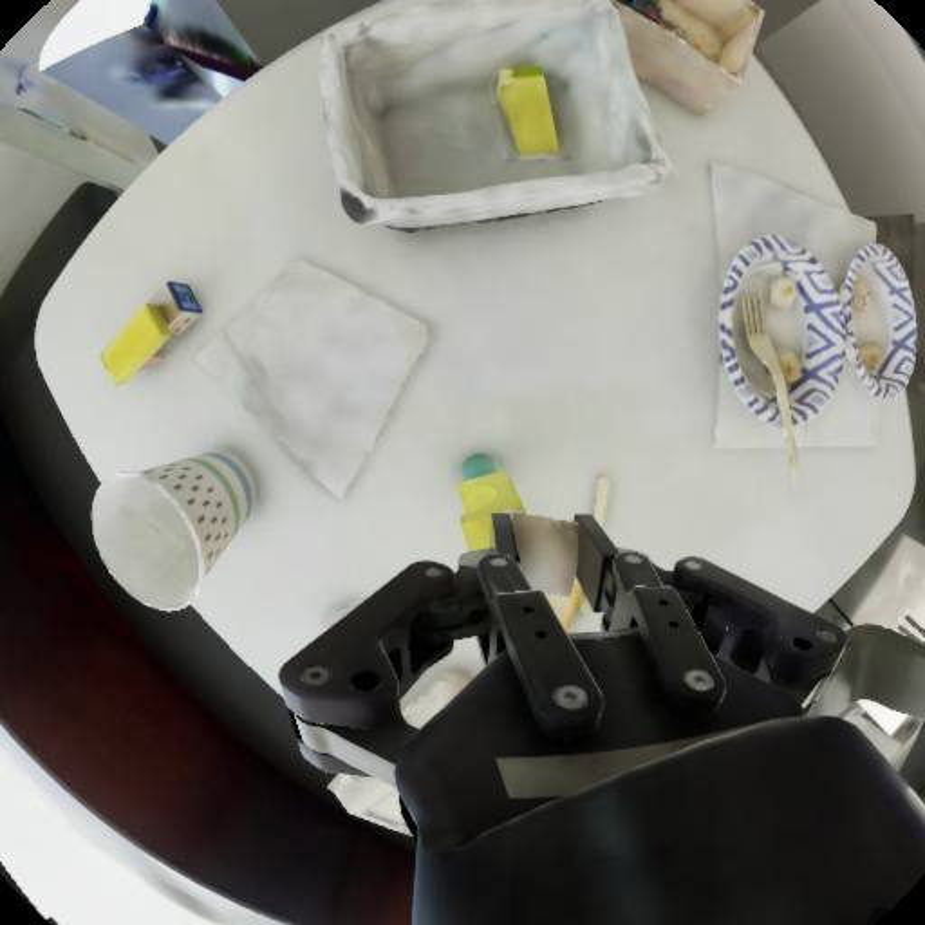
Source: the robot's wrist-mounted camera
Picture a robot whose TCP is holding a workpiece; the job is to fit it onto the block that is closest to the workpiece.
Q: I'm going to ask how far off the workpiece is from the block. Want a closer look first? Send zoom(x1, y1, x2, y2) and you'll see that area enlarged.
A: zoom(410, 440, 600, 630)
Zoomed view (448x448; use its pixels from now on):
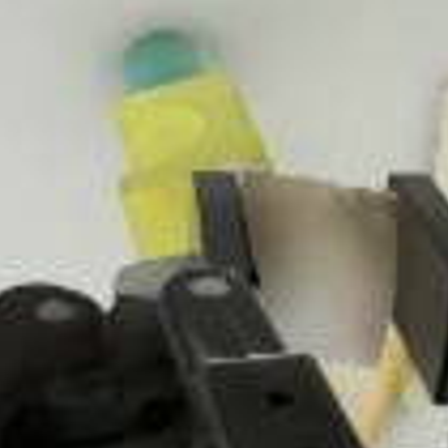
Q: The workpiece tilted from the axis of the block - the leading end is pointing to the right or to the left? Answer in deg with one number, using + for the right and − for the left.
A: -6
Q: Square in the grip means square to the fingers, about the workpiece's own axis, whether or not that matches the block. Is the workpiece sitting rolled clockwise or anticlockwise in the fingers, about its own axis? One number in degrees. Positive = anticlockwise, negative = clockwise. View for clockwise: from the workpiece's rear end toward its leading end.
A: -10
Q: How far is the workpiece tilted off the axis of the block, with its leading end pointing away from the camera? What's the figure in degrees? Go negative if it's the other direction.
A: 18
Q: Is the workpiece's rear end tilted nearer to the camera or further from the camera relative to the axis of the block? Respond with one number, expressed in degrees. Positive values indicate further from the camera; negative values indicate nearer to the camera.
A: -18
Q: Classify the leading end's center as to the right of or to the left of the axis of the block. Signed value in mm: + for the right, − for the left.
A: 12
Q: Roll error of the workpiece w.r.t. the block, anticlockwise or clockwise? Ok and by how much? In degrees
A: Clockwise, 27°
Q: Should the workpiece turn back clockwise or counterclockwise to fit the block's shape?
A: counterclockwise
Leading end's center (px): [283, 249]
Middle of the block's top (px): [213, 243]
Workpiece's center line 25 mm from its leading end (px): [310, 268]
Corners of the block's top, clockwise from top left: [117, 196], [270, 153], [302, 287], [158, 326]
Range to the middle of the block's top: 19.4 cm
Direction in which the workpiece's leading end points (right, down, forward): [-0.02, 0.07, 1.00]
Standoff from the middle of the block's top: 8 mm
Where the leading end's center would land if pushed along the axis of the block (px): [275, 231]
